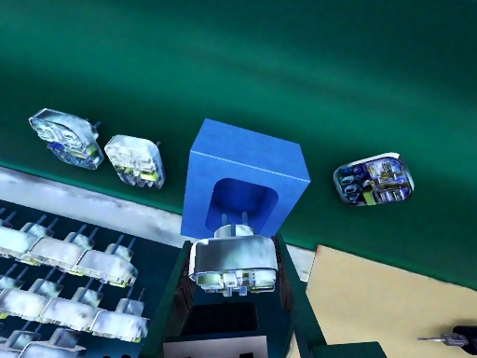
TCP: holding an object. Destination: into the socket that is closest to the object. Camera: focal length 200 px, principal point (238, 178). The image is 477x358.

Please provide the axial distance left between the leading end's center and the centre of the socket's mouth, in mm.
4.3 mm
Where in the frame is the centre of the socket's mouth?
(238, 213)
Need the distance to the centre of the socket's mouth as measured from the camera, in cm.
19.6 cm
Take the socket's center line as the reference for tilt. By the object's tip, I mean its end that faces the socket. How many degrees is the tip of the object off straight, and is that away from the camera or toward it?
12°, toward the camera
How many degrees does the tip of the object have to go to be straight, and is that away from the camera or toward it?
12°, away from the camera
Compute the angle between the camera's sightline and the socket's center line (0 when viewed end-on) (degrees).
50°
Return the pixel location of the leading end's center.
(234, 212)
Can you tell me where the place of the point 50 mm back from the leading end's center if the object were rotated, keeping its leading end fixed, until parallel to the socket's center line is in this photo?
(228, 264)
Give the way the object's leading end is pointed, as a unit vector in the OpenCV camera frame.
[-0.05, -0.80, 0.60]
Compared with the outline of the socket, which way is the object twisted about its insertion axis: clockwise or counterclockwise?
It's twisted counterclockwise.
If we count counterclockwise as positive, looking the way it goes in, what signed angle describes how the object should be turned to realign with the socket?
-19°
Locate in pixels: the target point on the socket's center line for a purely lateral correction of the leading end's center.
(238, 216)
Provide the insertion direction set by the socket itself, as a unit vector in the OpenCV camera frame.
[0.08, -0.64, 0.76]
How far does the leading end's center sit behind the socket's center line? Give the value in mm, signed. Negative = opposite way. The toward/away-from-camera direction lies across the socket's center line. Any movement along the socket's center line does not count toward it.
-4.8
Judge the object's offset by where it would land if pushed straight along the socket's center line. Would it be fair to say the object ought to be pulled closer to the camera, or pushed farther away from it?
pushed
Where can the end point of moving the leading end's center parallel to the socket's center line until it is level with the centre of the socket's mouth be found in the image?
(234, 209)
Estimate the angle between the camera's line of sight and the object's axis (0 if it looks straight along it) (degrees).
62°
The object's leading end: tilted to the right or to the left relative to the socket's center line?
Left
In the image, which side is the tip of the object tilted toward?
Left
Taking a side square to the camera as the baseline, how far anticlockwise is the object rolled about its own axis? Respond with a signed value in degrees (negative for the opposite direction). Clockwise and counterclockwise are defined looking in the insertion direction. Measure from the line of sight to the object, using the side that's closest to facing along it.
4
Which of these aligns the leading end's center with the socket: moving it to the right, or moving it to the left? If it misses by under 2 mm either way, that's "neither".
Right
